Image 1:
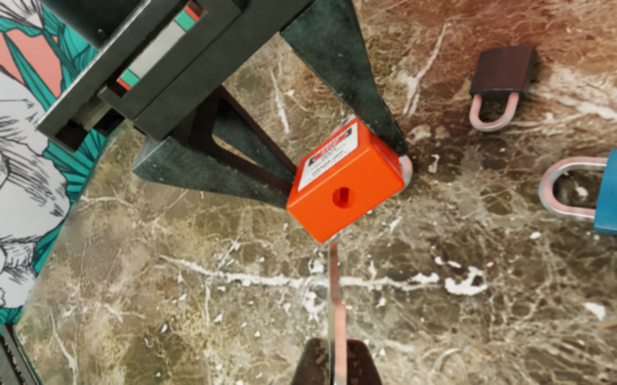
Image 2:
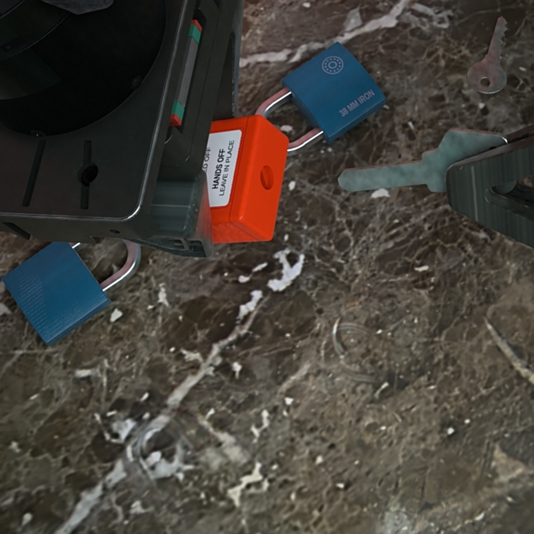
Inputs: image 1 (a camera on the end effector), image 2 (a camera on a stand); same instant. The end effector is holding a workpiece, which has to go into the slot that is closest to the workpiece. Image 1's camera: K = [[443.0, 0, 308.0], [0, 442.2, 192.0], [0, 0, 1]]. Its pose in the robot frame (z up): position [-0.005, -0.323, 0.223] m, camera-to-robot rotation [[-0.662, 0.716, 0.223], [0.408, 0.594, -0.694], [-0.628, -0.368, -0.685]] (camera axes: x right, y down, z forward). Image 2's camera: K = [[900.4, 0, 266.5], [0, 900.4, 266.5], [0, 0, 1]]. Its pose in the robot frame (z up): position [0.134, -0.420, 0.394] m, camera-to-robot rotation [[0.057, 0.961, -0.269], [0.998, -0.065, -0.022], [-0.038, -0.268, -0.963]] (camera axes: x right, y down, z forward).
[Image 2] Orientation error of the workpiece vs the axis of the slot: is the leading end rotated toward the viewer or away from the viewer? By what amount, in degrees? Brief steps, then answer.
If it were straight, the workpiece would be seen about 61° from end-on
It's seen about 64° from end-on
Its back end leans 64 - 61 = 3° away from the viewer, so its leading end points toward the viewer
=> toward, 3 deg
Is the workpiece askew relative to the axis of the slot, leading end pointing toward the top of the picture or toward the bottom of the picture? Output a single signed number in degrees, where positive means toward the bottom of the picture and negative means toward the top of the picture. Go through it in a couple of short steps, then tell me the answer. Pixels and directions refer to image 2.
Leading end at [339, 181]
30 mm back along its center line: [428, 171]
If it were straight, that would be at [426, 173]
The difference has a component of 2.3 px toward the top of the picture
At about 3.33 px/mm, that's 2.3 / 3.33 = 0.7 mm
Its back end leans asin(0.7 / 30) = 1° that way, so its leading end points toward the bottom of the picture
=> 1
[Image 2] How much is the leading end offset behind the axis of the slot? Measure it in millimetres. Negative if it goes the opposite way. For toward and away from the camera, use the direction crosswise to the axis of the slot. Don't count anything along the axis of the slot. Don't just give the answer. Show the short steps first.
Image 2: leading end at [339, 181], slot at [267, 177]
Image 1: leading end at [331, 248], slot at [343, 197]
Let g be the gap along the axis, d the offset away from image 2's camera, and s the offset downward in image 2
s ≈ 3.4 mm
In image 2 it looks 22.9 mm out along the axis: 0.83 g + 0.55 d = 22.9
In image 1 it looks -2.9 mm across the axis (right is positive): 0.93 d - 0.38 s = -2.9
Solving: g = 28.7 mm, d = -1.7 mm
=> -1.7
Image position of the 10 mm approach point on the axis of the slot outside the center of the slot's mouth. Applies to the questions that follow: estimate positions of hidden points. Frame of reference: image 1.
[343, 211]
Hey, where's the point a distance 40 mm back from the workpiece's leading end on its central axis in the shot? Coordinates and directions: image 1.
[334, 351]
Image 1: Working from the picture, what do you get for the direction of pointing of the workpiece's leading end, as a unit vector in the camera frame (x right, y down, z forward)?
[0.03, -0.44, 0.90]
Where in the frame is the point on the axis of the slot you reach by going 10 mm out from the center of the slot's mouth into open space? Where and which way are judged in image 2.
[292, 175]
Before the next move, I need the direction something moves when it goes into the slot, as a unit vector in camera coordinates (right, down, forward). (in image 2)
[-0.83, 0.03, 0.56]
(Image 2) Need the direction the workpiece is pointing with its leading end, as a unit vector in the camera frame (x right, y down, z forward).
[-0.86, 0.06, 0.51]
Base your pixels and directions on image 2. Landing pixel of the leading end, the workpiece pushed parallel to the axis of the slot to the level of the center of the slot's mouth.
[265, 188]
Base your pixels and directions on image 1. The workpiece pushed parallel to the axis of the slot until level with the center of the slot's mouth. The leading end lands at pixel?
[335, 203]
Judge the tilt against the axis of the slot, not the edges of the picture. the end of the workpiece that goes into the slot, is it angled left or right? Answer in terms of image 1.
left
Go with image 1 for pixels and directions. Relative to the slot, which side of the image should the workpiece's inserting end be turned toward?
Right
